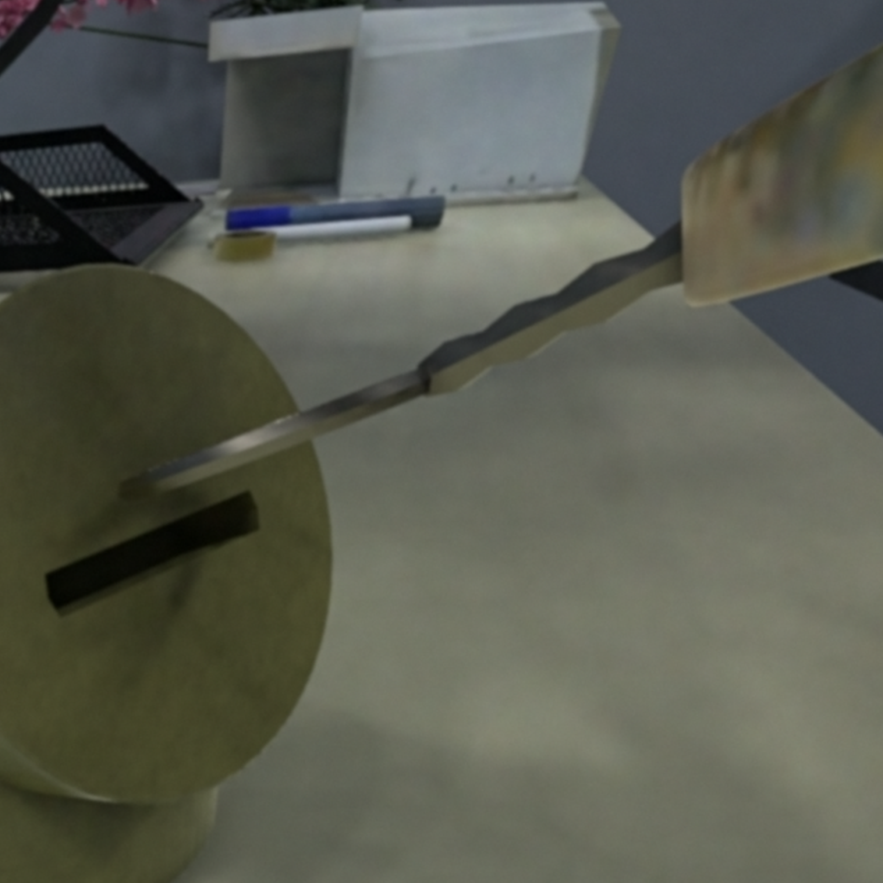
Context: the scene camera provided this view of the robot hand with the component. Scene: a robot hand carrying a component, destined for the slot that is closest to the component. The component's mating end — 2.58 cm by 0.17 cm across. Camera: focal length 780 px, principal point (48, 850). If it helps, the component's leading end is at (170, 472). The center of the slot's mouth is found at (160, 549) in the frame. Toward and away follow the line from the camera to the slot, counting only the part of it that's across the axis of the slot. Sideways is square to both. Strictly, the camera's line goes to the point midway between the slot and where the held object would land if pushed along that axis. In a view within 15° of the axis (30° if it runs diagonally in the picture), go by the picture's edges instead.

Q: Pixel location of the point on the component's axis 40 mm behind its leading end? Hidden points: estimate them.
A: (643, 302)
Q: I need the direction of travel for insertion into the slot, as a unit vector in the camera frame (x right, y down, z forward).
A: [-0.50, -0.12, 0.86]
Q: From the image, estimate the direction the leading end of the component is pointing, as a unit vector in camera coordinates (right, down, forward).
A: [-0.49, -0.19, 0.85]
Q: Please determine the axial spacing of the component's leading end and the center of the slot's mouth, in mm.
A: 2 mm
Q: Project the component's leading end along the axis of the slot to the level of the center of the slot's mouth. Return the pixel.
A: (160, 477)
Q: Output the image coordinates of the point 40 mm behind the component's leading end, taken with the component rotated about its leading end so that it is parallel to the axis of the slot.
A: (654, 245)
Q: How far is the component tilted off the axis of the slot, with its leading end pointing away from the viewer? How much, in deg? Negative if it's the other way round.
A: +2
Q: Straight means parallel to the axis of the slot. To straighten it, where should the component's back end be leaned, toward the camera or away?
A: It should be leaned away from the camera.
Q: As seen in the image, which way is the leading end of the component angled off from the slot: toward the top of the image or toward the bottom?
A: top
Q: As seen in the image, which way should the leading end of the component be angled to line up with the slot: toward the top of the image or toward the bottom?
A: bottom
